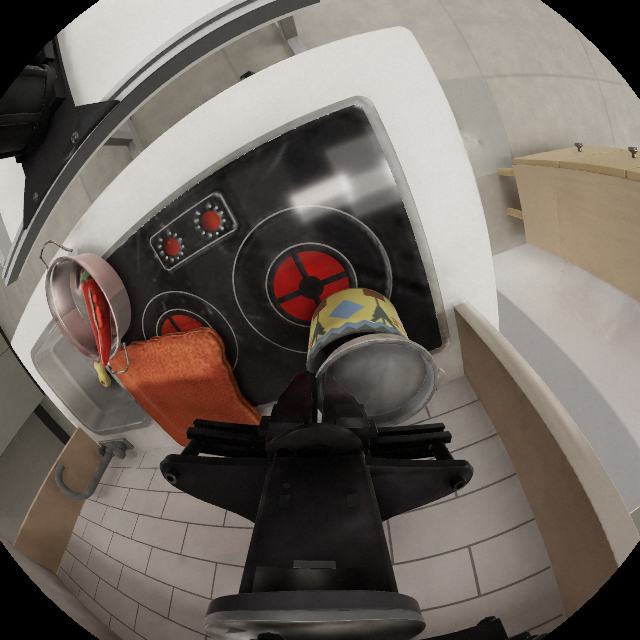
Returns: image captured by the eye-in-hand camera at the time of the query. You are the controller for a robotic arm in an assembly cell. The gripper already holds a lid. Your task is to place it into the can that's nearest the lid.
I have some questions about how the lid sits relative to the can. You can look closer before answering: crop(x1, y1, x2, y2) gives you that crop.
crop(280, 220, 480, 420)
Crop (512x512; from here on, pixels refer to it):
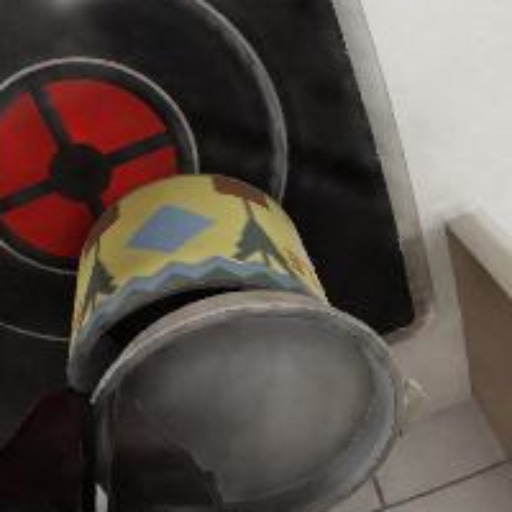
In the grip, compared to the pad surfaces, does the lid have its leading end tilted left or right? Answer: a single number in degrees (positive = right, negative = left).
0.4
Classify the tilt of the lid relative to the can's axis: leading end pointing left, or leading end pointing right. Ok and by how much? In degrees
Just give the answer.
Left, 0.9 deg
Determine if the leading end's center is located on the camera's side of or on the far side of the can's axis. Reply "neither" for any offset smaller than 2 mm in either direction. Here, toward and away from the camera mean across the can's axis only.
Camera's side
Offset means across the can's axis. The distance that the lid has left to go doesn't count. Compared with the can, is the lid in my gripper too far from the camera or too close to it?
It's too close to the camera.
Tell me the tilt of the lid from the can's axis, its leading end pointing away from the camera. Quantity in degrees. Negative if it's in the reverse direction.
-0.5
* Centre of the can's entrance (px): [211, 403]
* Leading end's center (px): [242, 407]
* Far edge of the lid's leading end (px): [254, 494]
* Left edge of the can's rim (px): [78, 424]
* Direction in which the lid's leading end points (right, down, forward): [0.01, -0.50, 0.87]
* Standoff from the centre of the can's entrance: 0.0061 m
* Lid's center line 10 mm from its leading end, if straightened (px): [248, 441]
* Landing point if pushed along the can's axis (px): [238, 388]
